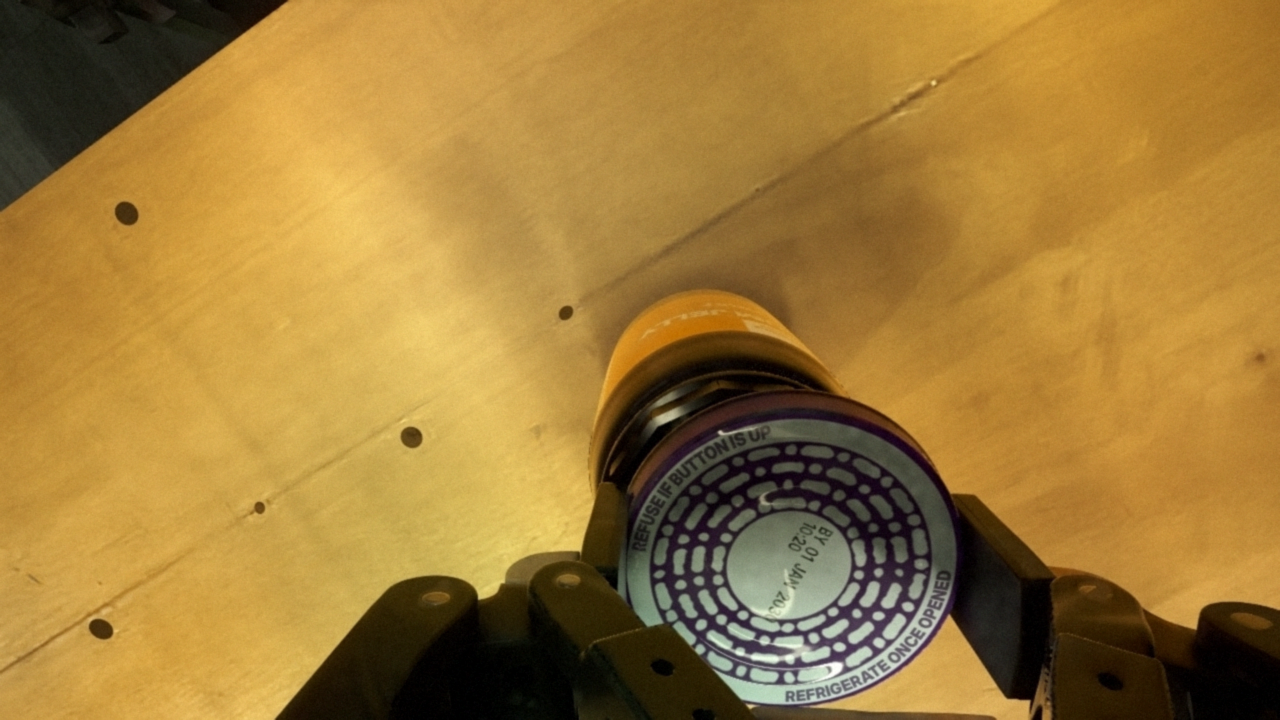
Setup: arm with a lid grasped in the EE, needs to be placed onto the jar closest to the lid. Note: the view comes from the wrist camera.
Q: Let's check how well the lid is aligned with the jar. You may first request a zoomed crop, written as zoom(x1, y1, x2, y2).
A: zoom(340, 50, 1010, 720)
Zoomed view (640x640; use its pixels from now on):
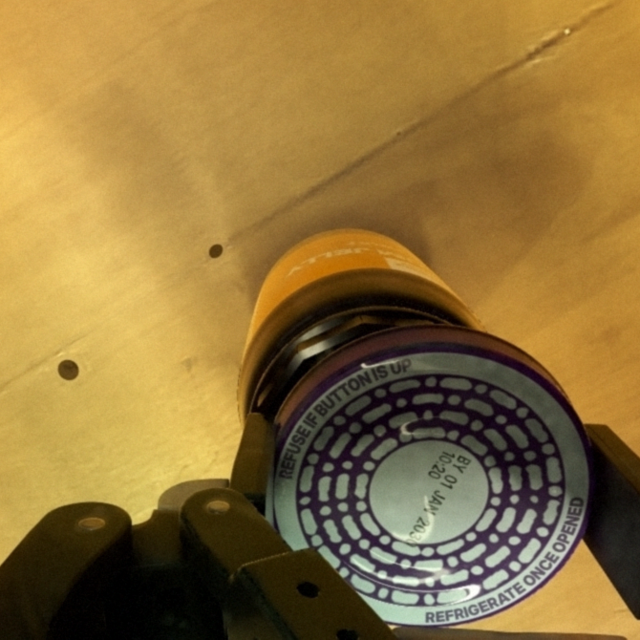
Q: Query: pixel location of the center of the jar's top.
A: (384, 451)
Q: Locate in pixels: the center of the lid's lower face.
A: (422, 471)
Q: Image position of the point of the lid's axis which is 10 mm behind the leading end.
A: (430, 498)
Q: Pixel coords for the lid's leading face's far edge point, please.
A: (464, 596)
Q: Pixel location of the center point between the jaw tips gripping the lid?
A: (412, 450)
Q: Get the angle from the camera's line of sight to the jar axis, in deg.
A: 25°
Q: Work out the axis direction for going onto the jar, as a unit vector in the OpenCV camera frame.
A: [0.01, -0.21, 0.98]
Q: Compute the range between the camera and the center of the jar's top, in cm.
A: 16.3 cm
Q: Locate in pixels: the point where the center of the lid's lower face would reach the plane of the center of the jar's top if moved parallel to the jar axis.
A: (416, 456)
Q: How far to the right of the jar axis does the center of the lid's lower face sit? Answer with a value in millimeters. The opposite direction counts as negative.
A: 6.3
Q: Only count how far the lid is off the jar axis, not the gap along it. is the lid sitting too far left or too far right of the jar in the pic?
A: too far right
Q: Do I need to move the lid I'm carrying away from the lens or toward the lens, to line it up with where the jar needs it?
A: I need to move it toward the lens.
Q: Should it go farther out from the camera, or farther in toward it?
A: Farther in toward the camera, 3.3 mm.
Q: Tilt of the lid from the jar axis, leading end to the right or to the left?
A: Right
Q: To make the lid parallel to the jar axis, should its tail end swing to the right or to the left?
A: Right
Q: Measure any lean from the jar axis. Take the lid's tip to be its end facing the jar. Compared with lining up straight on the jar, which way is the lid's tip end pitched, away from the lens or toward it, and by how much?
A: Toward the lens, 5°
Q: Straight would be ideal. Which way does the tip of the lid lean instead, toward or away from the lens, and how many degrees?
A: Toward the lens, 5°
